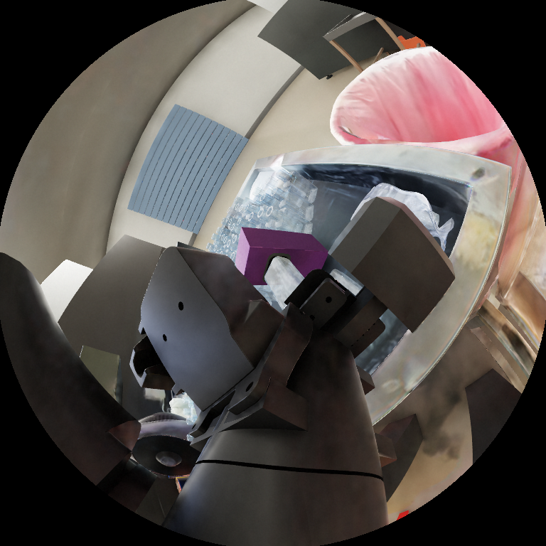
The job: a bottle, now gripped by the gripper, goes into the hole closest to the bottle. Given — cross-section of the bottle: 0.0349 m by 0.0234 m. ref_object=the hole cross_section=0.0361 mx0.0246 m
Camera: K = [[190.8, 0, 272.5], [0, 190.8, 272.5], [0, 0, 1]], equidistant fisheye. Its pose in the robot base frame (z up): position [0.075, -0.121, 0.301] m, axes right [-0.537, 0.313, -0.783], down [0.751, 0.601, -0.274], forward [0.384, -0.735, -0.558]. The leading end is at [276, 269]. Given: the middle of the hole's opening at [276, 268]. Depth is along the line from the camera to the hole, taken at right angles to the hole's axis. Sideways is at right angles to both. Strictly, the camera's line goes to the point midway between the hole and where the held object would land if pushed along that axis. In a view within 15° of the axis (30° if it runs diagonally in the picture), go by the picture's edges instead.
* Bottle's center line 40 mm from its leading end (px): [290, 289]
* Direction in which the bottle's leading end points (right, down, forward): [-0.36, -0.55, 0.75]
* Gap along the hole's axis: 3.1 mm
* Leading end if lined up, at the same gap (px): [277, 270]
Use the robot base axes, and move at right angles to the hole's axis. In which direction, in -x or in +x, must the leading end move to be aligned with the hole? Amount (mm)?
+x, 1.1 mm
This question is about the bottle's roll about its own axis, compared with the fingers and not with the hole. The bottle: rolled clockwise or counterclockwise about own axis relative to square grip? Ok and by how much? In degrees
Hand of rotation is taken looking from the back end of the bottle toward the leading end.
Counterclockwise, 14°
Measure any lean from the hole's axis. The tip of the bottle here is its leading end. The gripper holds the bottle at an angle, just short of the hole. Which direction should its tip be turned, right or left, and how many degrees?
Right, 4 degrees
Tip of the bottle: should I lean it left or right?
Right.
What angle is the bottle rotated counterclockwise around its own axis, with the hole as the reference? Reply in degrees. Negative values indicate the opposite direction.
-13
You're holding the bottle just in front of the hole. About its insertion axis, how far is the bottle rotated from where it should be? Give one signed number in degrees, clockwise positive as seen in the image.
+13°
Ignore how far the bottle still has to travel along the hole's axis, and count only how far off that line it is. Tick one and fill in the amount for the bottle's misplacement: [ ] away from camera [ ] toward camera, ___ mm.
Toward camera, 2.7 mm
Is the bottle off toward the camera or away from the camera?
toward the camera
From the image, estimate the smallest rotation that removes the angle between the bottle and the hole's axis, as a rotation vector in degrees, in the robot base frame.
[1, 0, -4]
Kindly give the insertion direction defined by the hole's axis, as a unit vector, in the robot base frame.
[0.00, -1.00, 0.00]
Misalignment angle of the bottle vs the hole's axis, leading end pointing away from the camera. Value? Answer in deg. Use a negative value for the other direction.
2
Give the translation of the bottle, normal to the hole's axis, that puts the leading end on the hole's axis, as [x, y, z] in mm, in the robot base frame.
[1.1, 0.0, -2.5]
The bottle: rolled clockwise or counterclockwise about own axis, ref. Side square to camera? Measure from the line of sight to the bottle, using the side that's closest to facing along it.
Counterclockwise
